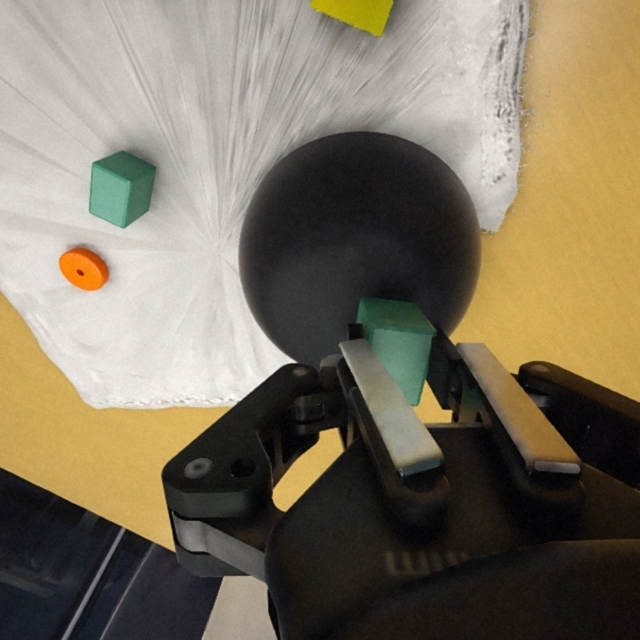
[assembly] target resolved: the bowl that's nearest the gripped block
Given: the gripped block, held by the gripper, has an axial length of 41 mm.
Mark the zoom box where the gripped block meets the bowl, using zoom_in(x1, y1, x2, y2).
zoom_in(220, 150, 590, 520)
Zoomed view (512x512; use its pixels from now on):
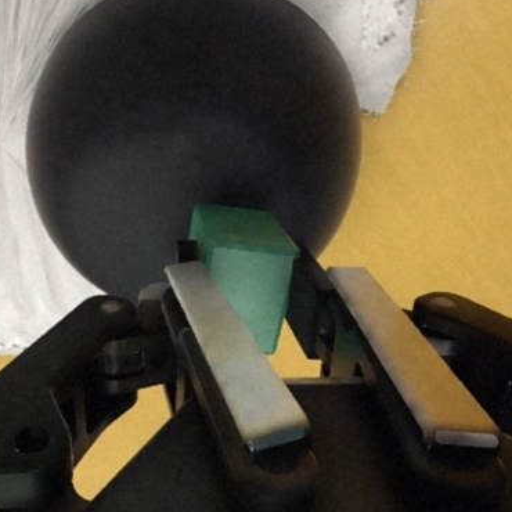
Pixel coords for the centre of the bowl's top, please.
(177, 232)
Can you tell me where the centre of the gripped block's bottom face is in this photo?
(223, 252)
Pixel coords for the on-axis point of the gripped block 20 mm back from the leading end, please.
(232, 273)
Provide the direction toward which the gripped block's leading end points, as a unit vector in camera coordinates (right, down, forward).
[0.01, -0.34, 0.94]
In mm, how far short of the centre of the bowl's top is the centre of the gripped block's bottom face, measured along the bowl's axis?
12.7 mm
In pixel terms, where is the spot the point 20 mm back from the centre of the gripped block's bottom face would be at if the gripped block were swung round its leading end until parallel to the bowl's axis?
(223, 287)
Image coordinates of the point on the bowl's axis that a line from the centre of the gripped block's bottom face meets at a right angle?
(175, 252)
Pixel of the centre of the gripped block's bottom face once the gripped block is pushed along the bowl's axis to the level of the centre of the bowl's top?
(223, 232)
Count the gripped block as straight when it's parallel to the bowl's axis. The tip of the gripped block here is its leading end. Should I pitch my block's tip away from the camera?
No.
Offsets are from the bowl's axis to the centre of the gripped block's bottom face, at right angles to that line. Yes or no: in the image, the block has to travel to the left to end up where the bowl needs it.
Yes
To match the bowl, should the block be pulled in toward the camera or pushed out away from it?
Pushed out
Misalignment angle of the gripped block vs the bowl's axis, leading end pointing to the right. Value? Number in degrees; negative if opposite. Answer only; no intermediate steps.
-7.5
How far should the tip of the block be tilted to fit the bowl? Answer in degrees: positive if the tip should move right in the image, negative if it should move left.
+7.5°
